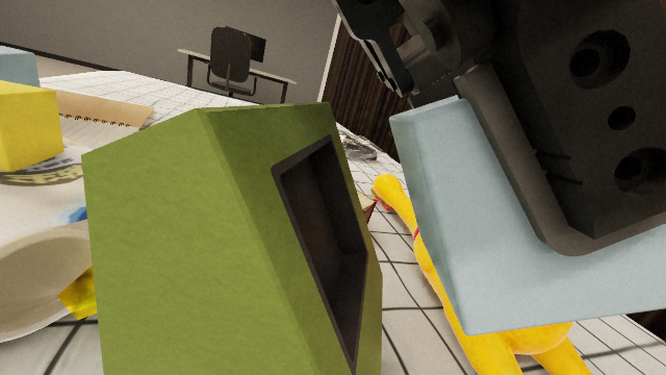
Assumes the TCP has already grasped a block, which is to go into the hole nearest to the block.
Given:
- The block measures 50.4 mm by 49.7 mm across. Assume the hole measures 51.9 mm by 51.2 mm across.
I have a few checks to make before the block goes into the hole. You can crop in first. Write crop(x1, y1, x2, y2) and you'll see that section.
crop(200, 15, 560, 375)
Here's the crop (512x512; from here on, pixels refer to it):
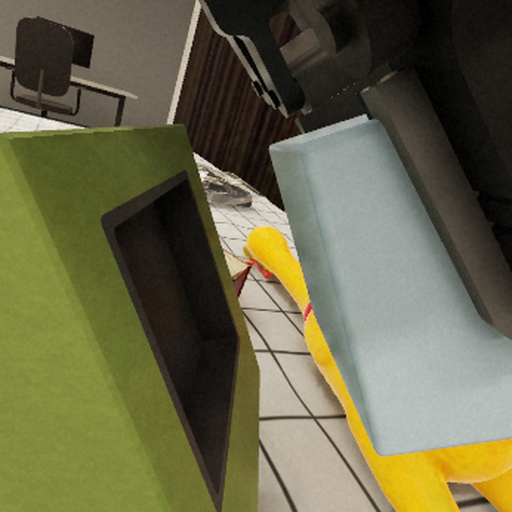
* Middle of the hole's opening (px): [198, 304]
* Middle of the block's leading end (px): [309, 265]
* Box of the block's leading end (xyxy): [266, 143, 379, 466]
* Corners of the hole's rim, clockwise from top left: [112, 229], [186, 176], [237, 338], [218, 501]
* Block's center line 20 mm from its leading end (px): [413, 237]
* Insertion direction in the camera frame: [-0.93, 0.23, 0.28]
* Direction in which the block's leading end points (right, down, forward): [-0.94, 0.27, 0.20]
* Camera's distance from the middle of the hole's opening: 8.1 cm
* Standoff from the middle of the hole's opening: 0.0249 m
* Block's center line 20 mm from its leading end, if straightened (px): [417, 241]
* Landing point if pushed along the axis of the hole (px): [195, 289]
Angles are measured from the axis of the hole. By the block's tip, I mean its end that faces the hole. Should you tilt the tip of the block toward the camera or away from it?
away
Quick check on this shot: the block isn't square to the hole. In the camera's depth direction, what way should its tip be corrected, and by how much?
Away from the camera, 4°
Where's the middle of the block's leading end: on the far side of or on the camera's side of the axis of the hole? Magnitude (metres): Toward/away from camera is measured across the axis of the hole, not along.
Camera's side, 0.0006 m
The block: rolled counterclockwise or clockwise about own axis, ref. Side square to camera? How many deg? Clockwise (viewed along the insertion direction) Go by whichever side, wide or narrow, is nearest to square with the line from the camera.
Counterclockwise, 21°
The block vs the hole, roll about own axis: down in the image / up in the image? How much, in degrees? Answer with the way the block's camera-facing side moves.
Up, 2°
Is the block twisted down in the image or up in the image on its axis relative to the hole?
Up
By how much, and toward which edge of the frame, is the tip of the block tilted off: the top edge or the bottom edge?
3° toward the bottom edge
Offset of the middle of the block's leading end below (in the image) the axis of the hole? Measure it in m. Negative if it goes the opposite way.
-0.0034
